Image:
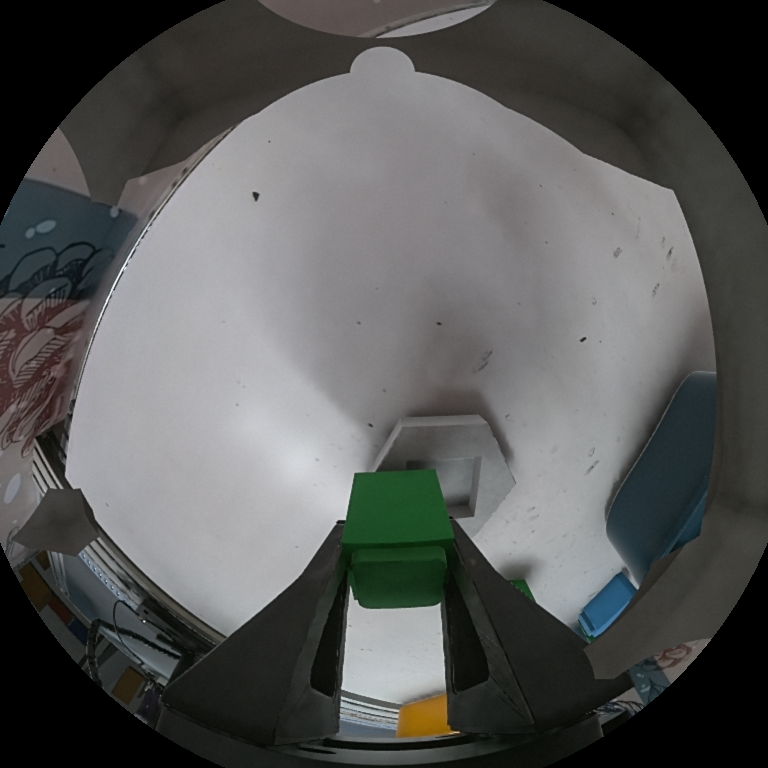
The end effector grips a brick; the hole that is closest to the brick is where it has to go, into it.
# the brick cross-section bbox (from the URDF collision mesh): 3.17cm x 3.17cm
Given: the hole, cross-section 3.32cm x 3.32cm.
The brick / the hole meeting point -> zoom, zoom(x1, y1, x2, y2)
zoom(250, 380, 560, 690)
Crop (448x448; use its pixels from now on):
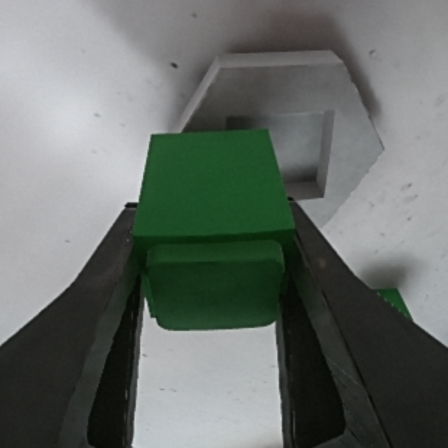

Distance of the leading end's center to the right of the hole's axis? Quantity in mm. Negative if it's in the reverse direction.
-20.6

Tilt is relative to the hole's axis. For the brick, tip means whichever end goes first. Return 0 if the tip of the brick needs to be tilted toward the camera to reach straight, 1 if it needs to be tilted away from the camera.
1

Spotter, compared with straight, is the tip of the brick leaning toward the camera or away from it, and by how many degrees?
Toward the camera, 4°

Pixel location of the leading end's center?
[211, 177]

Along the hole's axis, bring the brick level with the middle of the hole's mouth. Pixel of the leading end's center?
[210, 160]

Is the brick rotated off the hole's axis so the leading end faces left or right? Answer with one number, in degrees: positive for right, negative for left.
1

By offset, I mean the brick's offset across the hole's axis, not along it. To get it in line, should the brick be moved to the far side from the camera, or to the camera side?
To the far side from the camera, 5.2 mm.

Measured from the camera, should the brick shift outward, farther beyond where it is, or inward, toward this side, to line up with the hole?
Outward

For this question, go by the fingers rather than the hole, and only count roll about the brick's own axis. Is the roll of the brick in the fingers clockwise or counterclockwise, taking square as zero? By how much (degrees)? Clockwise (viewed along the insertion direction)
2° counterclockwise

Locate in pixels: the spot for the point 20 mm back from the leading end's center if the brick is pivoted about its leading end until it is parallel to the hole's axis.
[213, 221]

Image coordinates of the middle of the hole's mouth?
[278, 161]

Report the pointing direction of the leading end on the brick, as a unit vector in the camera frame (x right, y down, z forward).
[0.01, -0.26, 0.97]

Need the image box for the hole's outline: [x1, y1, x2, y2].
[225, 110, 335, 205]
